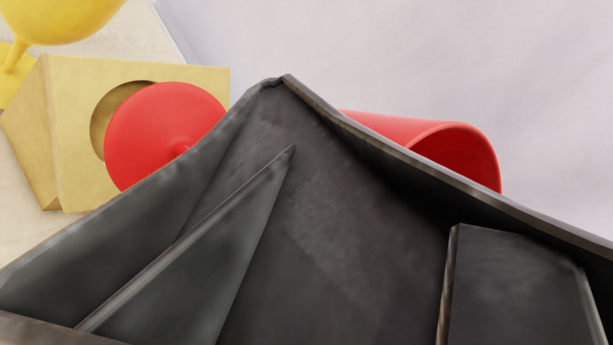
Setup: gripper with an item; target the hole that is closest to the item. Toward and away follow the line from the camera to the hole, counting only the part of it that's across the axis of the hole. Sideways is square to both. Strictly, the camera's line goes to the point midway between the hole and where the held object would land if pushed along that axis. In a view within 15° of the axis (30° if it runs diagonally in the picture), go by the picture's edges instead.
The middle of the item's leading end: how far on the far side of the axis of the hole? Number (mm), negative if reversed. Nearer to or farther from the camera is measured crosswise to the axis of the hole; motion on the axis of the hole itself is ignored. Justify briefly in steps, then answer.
Leading end at (174, 147), hole at (146, 131)
Gap along the axis ≈ 82.7 mm
Pushed straight in, it lands at (134, 125)
Its miss has a component of 13.5 px towards the camera
Scale that way ≈ 1.37 px/mm
Offset = 13.5 / 1.37 = 9.9 mm
Final answer: -9.9
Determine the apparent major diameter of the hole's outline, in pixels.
106 px
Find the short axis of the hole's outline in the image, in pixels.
100 px
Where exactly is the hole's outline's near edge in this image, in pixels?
(96, 104)
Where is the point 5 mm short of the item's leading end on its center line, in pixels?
(178, 149)
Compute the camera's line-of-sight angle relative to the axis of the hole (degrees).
19 degrees
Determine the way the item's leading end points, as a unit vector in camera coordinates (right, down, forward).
[-0.64, -0.26, 0.72]
